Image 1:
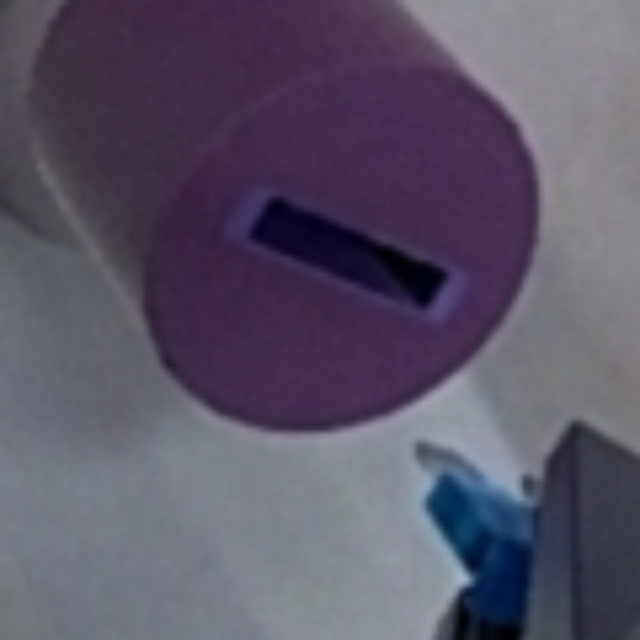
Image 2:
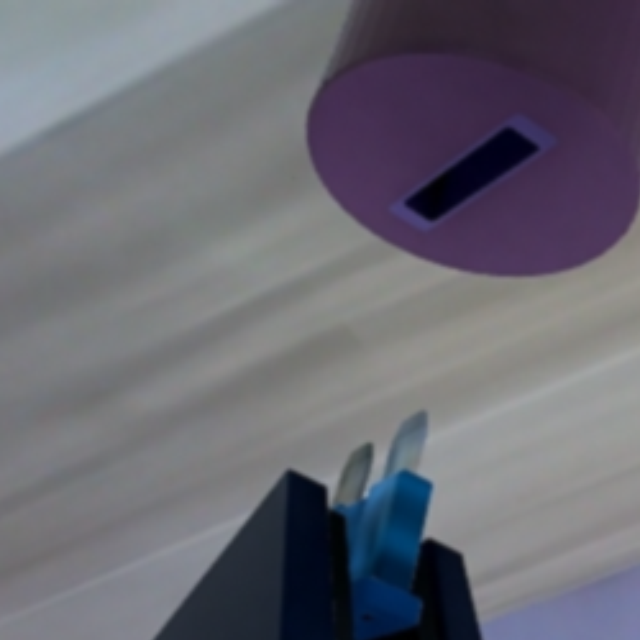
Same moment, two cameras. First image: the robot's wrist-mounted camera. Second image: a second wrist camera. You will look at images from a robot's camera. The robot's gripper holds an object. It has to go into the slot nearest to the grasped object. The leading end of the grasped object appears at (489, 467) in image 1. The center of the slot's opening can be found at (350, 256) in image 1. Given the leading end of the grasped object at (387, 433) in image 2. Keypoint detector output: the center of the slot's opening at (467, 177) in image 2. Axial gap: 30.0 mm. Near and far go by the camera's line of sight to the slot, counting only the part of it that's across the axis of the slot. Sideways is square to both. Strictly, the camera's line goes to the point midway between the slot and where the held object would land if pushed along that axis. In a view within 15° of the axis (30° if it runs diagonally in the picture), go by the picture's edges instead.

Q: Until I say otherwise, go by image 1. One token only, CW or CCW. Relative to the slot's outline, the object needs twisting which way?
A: CW

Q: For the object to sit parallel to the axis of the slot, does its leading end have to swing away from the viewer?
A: No

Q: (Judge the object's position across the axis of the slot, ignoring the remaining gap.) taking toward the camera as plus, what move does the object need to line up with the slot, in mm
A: -1.6 mm

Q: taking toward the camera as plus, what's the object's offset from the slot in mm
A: +1.6 mm
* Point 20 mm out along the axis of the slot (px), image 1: (459, 389)
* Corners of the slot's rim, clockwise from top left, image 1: (272, 195), (451, 272), (424, 313), (244, 238)
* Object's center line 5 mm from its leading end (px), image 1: (519, 504)
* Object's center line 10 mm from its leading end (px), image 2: (359, 535)
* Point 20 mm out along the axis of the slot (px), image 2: (413, 350)
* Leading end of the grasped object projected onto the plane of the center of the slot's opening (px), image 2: (472, 162)
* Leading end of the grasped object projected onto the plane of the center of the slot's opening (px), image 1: (320, 258)

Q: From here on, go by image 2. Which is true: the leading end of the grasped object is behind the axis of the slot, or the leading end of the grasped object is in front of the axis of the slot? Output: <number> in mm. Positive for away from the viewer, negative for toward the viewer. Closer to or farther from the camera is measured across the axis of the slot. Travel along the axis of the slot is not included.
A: -2.5
